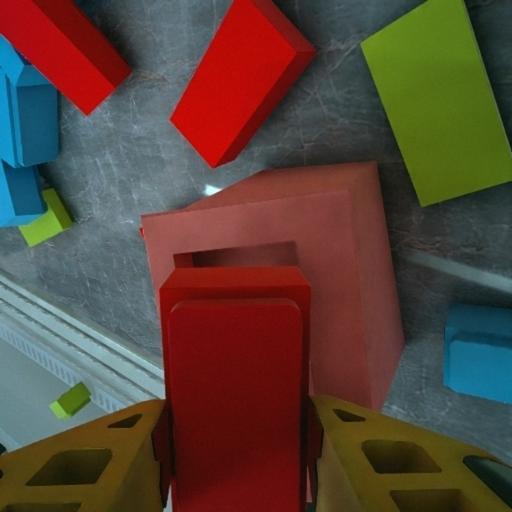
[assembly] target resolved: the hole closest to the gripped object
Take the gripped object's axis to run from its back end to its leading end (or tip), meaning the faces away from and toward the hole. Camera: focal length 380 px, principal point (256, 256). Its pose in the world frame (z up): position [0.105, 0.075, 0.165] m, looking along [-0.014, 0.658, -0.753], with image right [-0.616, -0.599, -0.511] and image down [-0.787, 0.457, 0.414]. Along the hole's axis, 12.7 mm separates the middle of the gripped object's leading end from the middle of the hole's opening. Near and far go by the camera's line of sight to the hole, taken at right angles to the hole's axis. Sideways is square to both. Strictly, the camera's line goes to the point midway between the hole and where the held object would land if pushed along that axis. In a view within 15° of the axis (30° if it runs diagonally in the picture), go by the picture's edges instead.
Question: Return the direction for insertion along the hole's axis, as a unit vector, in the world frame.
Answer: [0.00, 0.44, -0.90]

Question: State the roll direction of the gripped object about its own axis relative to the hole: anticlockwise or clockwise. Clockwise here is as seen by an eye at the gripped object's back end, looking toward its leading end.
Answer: Clockwise

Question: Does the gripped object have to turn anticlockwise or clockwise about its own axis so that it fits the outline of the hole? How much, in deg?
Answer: 7.7° anticlockwise

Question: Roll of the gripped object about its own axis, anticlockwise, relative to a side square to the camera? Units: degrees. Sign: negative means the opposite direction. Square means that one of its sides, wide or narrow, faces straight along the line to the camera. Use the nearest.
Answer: 1.2

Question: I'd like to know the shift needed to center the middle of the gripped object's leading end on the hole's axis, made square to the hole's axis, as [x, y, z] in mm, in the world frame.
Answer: [0.3, -0.2, -0.1]

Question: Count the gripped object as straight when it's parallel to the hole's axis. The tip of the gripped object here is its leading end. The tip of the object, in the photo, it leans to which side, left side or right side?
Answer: left

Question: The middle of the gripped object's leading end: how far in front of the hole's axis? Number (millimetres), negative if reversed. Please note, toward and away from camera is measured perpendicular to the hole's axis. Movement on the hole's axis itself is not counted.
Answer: -0.4

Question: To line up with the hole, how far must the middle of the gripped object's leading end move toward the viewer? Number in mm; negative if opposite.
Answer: 0.4

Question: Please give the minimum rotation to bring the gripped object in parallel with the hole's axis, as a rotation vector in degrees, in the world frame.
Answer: [-10, 8, 4]

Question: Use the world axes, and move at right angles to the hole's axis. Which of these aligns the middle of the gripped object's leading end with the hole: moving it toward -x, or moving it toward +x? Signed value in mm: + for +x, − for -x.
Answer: 0.3
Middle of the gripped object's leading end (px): (238, 381)
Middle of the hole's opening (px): (248, 359)
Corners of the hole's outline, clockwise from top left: (172, 254), (295, 240), (323, 463), (208, 461)
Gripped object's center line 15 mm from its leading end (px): (238, 414)
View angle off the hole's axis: 28.3°
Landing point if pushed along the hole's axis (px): (248, 360)
